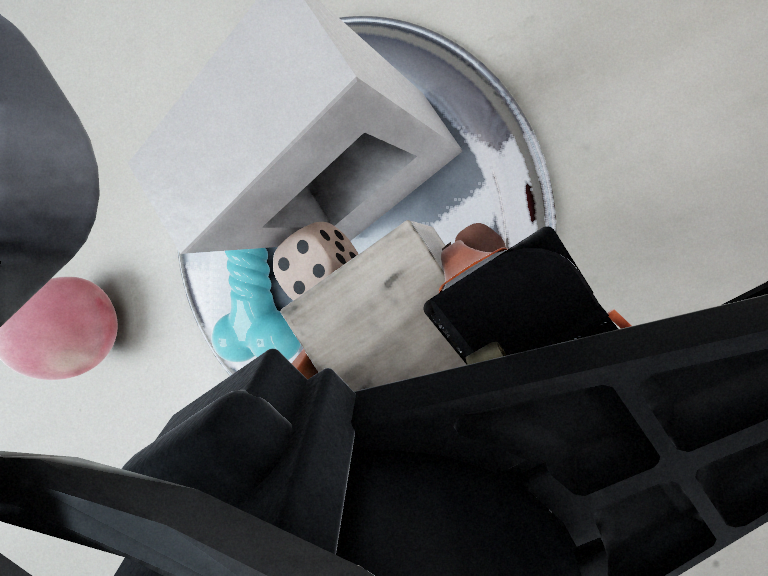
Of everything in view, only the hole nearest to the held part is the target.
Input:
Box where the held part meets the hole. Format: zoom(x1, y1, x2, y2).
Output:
zoom(110, 60, 560, 510)
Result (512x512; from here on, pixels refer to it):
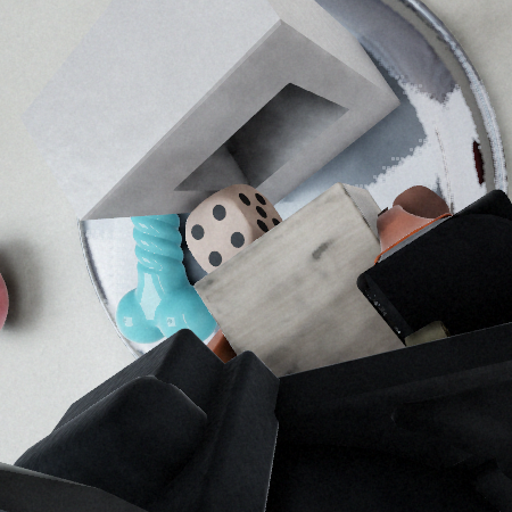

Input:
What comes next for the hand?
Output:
Swing the held part's back end 3 degrees towards the camera, pivoting on its leading end. Roll it 9 degrees counterclockwise, as seen from its back end. Move the held part 8.9 mm right and 18.5 mm away from the camera. Then guide it straight in.

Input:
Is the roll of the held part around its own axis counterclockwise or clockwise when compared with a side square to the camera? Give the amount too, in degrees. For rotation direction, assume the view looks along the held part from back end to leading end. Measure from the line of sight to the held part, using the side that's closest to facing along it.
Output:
16 degrees counterclockwise

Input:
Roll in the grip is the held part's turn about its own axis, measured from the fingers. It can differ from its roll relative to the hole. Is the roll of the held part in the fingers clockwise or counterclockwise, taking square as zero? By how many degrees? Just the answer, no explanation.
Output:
2 degrees clockwise

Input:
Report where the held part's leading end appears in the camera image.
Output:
(289, 231)

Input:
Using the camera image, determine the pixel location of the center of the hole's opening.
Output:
(268, 146)

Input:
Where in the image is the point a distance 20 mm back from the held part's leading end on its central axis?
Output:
(326, 287)

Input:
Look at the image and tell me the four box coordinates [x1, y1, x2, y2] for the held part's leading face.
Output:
[191, 180, 367, 285]

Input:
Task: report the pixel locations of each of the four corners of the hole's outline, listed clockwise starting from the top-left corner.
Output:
(172, 190), (289, 82), (349, 109), (253, 190)

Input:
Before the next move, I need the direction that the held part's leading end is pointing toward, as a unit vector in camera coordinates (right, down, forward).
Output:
[-0.54, -0.84, 0.06]

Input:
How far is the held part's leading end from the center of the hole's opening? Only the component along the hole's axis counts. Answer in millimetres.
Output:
32.3 mm

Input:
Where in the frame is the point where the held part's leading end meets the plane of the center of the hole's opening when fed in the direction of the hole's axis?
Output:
(233, 144)

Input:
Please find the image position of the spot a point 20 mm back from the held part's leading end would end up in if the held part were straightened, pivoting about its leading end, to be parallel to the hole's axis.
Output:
(325, 287)
